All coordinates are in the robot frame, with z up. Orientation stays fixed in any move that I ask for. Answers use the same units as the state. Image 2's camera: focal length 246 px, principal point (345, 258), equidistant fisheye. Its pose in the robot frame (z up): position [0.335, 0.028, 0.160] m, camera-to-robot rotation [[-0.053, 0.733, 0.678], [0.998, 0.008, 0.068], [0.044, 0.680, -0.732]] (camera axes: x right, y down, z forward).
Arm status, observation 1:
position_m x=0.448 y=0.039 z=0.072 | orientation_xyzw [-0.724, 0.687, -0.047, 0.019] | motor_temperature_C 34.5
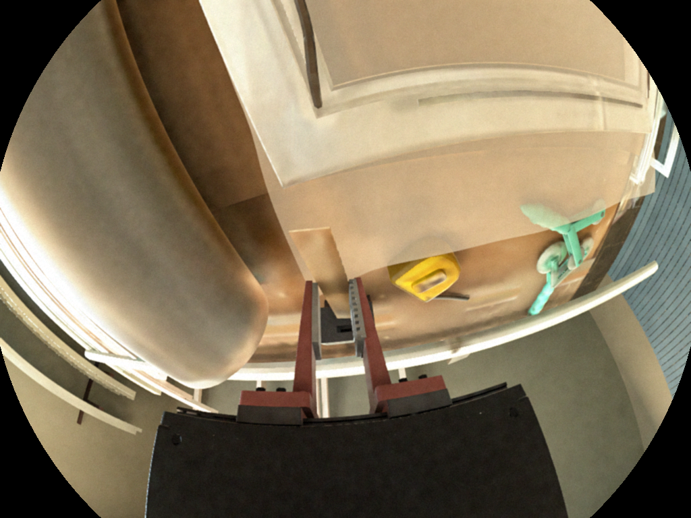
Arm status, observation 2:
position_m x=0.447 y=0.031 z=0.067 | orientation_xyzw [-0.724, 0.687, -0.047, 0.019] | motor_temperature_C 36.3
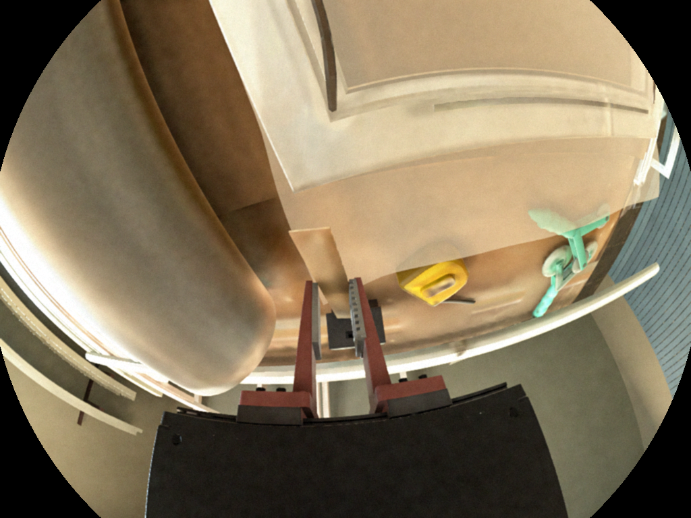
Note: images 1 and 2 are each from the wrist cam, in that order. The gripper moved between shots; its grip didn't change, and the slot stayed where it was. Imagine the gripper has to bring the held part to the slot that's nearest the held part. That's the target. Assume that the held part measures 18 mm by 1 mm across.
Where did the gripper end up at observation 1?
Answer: x=0.448 y=0.039 z=0.072
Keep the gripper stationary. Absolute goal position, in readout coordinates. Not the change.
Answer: x=0.447 y=0.031 z=0.067
